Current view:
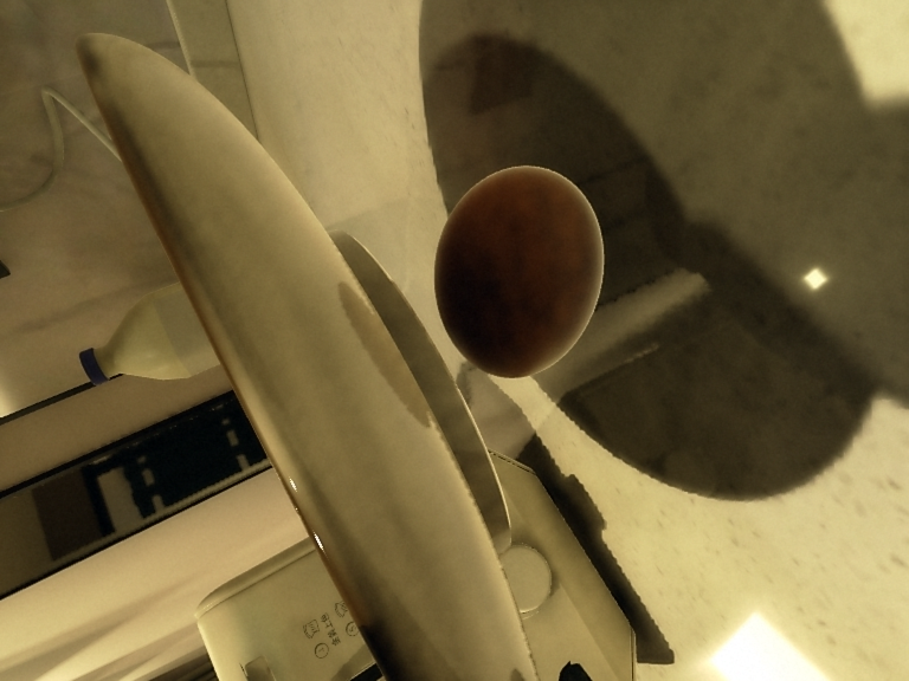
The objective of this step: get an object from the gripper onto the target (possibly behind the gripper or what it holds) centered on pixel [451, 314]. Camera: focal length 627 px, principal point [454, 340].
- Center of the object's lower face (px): [412, 395]
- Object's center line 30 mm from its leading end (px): [300, 454]
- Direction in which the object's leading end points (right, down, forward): [0.85, -0.43, 0.29]
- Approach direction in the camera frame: [0.86, -0.40, 0.30]
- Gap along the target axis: 16.4 mm
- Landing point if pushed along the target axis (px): [469, 367]
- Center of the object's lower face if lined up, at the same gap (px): [392, 341]
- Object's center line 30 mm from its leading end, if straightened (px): [298, 450]
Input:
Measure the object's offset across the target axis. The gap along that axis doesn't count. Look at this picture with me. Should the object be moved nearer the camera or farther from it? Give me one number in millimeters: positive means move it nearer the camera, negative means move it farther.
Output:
+4.9 mm
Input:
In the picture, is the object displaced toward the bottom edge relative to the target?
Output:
Yes
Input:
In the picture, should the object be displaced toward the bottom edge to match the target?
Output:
No
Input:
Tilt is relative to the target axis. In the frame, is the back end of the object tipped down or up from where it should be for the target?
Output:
down
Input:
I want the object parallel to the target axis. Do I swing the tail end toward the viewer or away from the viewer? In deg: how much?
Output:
Toward, 1°
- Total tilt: 2°
